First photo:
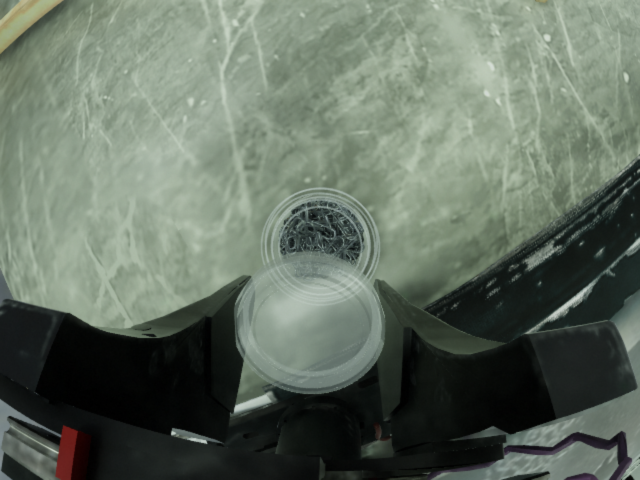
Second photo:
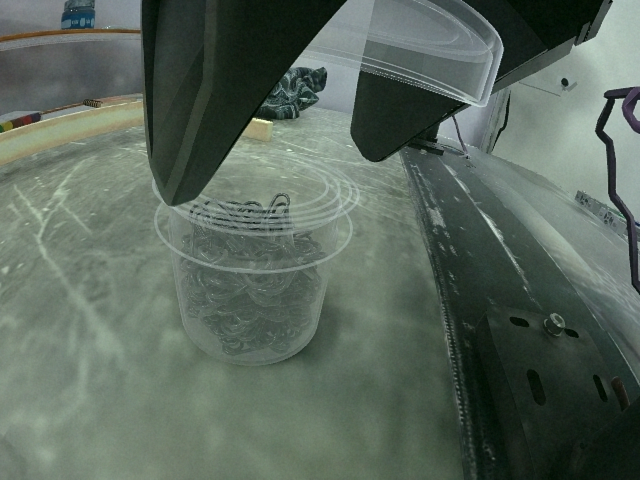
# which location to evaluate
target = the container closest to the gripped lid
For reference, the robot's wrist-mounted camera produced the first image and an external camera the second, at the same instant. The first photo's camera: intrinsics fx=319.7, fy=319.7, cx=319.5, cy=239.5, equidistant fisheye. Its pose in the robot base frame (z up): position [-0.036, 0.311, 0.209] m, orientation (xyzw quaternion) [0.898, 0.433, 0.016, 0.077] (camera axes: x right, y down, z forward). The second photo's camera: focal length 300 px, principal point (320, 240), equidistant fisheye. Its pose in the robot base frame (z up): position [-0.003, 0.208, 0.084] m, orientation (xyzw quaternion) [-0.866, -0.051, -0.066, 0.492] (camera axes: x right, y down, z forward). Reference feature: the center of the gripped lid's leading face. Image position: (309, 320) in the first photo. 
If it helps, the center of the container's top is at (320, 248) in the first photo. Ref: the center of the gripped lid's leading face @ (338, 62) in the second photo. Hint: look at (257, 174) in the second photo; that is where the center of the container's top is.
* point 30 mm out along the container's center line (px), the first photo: (317, 262)
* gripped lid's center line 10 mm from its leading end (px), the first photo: (307, 332)
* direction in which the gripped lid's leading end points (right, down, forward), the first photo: [0.04, -0.21, 0.98]
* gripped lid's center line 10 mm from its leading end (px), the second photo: (349, 17)
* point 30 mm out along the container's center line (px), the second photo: (269, 68)
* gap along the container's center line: 33 mm
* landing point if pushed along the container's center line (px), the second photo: (312, 208)
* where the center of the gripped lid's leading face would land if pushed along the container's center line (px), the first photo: (314, 295)

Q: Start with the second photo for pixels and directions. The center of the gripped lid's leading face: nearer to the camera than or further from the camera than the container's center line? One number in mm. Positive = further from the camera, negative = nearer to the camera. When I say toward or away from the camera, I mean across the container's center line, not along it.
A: -19

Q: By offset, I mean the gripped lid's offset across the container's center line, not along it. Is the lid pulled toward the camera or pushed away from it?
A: pulled

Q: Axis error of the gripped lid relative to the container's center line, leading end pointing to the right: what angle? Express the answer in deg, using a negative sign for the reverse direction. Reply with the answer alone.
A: -3

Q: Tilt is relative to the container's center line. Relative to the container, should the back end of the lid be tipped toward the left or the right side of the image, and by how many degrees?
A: Toward the left side, 3 degrees

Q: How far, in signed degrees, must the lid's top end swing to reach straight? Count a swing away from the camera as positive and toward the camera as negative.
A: +3°

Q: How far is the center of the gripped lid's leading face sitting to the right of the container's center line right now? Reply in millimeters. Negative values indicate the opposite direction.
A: +15

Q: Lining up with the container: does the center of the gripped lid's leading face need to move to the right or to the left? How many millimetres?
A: 15 mm left

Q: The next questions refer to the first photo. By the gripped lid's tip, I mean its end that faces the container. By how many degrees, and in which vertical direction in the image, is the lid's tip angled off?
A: 4° up
